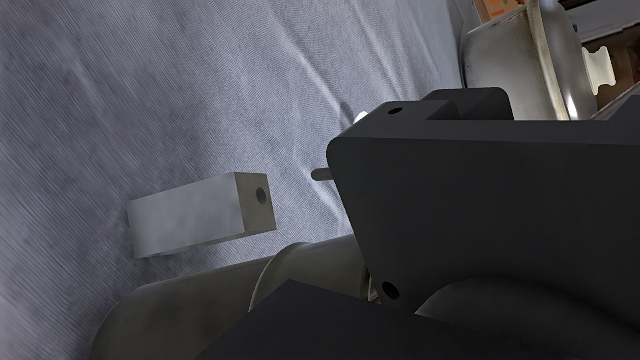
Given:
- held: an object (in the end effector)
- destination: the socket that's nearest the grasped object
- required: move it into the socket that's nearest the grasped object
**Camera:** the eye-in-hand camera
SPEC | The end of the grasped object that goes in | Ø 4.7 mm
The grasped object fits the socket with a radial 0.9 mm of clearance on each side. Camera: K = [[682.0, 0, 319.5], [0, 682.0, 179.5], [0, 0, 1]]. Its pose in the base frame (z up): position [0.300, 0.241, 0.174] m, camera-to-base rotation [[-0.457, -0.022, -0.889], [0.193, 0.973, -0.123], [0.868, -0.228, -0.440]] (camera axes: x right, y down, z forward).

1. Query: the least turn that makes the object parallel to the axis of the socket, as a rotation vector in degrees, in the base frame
[9, -8, 0]
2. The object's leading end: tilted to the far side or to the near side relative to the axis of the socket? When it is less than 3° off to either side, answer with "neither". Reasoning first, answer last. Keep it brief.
If it were straight, the object would be seen about 63° from end-on
It's seen about 55° from end-on
Its back end leans 63 - 55 = 8° to the near side, so its leading end points to the far side
Answer: far side
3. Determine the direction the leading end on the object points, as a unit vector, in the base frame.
[-0.13, -0.16, -0.98]
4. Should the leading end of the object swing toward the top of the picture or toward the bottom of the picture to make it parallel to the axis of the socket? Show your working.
Leading end at (313, 175)
10 mm back along its center line: (337, 172)
If it were straight, that would be at (338, 168)
The difference has a component of 4.0 px toward the bottom of the picture
At about 2.94 px/mm, that's 4.0 / 2.94 = 1.4 mm
Its back end leans asin(1.4 / 10) = 8° that way, so its leading end points toward the top of the picture
Answer: down
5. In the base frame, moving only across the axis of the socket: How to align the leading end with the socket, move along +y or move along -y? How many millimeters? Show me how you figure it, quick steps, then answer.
Move toward the bottom of the picture ≈ 2.4 mm, along [-0.14, 0.99, 0.00]
Move to the far side ≈ -3.4 mm, along [-0.99, -0.14, 0.00]
y: 2.4 × 0.99 + -3.4 × -0.14 = 2.9 mm
Answer: 2.9 mm +y
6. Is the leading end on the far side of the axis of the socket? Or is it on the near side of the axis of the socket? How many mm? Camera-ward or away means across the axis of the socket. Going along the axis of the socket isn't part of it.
3.4 mm to the far side
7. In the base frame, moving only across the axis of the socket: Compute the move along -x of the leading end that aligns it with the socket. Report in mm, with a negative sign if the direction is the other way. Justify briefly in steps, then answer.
Move toward the bottom of the picture ≈ 2.4 mm, along [-0.14, 0.99, 0.00]
Move to the far side ≈ -3.4 mm, along [-0.99, -0.14, 0.00]
x: 2.4 × -0.14 + -3.4 × -0.99 = 3.0 mm
Answer: -3.0
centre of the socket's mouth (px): (261, 195)
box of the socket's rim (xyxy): [256, 187, 266, 204]
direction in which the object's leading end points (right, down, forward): [-0.82, 0.07, 0.57]
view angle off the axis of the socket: 59°
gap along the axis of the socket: 20.5 mm
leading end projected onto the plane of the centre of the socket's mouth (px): (264, 188)
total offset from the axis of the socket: 4.2 mm
